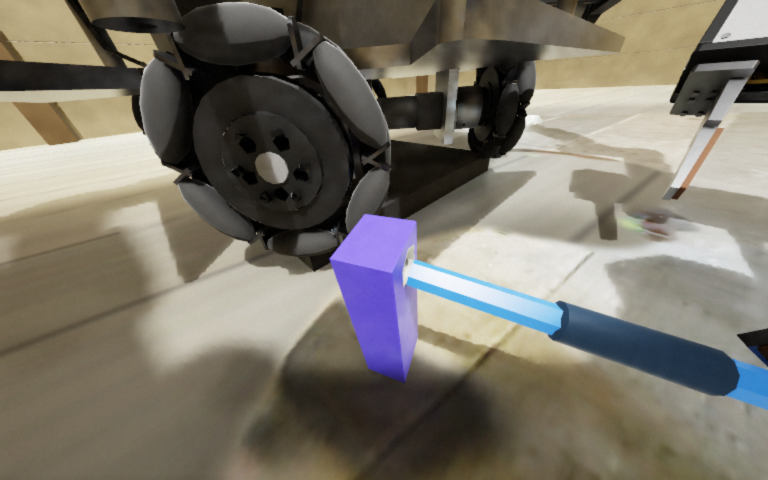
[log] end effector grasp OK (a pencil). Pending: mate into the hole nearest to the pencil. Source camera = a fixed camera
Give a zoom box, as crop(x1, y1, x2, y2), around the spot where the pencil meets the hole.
crop(370, 200, 520, 350)
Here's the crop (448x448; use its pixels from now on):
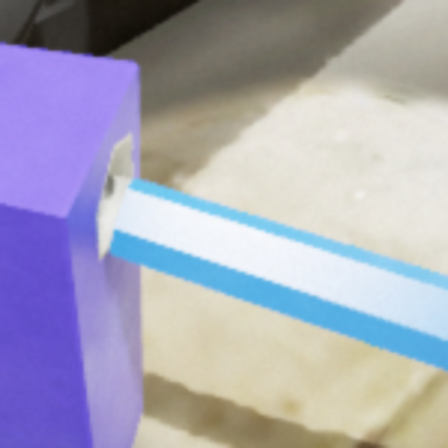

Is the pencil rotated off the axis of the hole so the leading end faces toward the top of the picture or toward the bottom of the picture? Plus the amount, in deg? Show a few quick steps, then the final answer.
Leading end at (121, 215)
30 mm back along its center line: (396, 305)
If it were straight, that would be at (411, 278)
The difference has a component of 30.9 px toward the bottom of the picture
At about 9.88 px/mm, that's 30.9 / 9.88 = 3.1 mm
Its back end leans asin(3.1 / 30) = 6° that way, so its leading end points toward the top of the picture
Answer: Up, 6°

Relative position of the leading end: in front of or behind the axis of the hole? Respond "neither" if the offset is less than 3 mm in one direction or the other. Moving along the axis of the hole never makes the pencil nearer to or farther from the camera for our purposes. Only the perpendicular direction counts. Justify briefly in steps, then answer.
Leading end at (121, 215), hole at (116, 194)
Gap along the axis ≈ 1.4 mm
Pushed straight in, it lands at (109, 212)
Its miss has a component of 2.7 px toward the viewer
Scale that way ≈ 1.93 px/mm
Offset = 2.7 / 1.93 = 1.4 mm
Answer: neither

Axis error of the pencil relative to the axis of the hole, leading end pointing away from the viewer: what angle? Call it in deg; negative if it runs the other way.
-6

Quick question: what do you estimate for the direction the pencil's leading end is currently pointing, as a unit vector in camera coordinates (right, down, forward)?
[-0.93, -0.28, 0.25]

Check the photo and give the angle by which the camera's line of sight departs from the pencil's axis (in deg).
84°

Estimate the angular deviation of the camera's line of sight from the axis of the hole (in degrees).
77°
